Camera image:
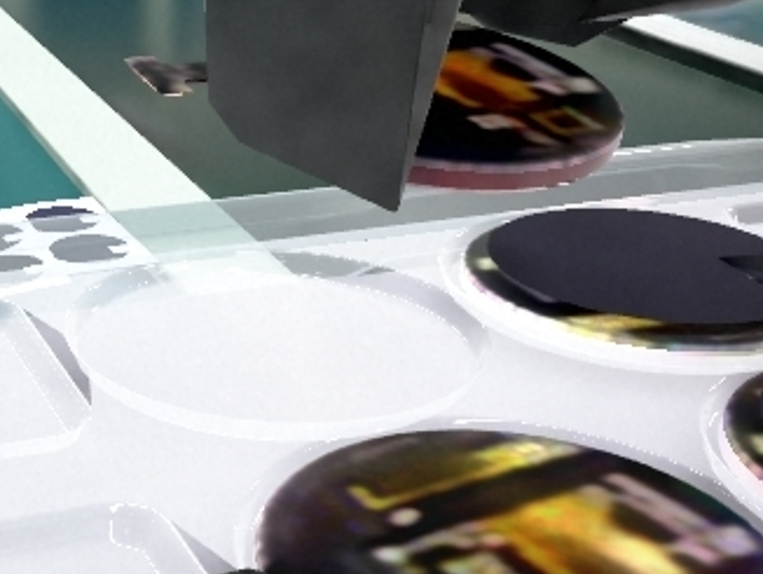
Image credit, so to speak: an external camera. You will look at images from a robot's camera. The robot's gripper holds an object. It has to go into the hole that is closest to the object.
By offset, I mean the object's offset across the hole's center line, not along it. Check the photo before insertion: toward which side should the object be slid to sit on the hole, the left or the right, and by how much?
The left, 13 mm

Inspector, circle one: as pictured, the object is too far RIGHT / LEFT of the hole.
Right

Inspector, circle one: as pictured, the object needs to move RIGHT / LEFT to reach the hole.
Left

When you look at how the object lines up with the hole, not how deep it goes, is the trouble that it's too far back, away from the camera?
Yes

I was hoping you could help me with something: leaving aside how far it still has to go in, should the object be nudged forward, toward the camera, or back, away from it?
forward

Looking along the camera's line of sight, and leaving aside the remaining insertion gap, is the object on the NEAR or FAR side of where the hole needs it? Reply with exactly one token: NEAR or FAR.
FAR

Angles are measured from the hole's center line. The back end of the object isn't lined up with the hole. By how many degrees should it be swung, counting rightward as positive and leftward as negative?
-6°

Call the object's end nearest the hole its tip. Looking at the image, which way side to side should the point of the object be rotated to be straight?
Right

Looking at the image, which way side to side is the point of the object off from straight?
Left

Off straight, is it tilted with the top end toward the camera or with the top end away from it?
Top toward

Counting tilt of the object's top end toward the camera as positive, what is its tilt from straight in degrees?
6°
